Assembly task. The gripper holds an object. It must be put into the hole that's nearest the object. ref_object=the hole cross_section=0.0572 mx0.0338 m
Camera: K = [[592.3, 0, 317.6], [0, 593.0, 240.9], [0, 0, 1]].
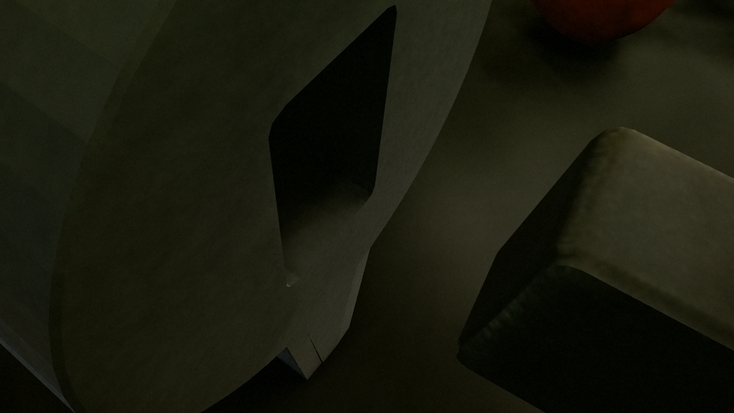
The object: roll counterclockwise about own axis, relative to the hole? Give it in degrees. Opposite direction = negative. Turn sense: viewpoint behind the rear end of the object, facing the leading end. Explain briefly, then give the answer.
Across its leading end, its midline runs from (484,316) to (536,198)
Matched to the hole, that would run from (483,317) to (537,197)
So it's rolled about 1° clockwise
So: -1

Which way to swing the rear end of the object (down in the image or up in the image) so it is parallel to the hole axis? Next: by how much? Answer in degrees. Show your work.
Leading end at (512,254)
30 mm back along its center line: (662,330)
If it were straight, that would be at (663,345)
The difference has a component of 13.7 px up in the image
At about 5.64 px/mm, that's 13.7 / 5.64 = 2.4 mm
Its rear end leans asin(2.4 / 30) = 5° that way, so its leading end points down in the image
So: Down, 5 degrees

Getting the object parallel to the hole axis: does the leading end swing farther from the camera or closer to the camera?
Farther

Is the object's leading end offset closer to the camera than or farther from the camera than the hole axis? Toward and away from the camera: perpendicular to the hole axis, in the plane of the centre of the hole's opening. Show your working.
Leading end at (512,254), hole at (334,167)
Gap along the axis ≈ 36.5 mm
Pushed straight in, it lands at (358,161)
Its miss has a component of 17.2 px farther from the camera
Scale that way ≈ 1.67 px/mm
Offset = 17.2 / 1.67 = 10.3 mm
So: Farther

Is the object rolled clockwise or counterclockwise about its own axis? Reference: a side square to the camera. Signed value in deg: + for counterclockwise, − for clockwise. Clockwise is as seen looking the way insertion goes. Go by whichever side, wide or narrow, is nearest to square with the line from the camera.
-34

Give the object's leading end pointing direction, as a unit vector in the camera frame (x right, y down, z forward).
[-0.87, -0.46, 0.16]

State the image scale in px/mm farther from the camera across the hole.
1.8

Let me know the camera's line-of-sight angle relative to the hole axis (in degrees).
69 degrees

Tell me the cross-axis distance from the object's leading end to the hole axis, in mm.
10.9 mm
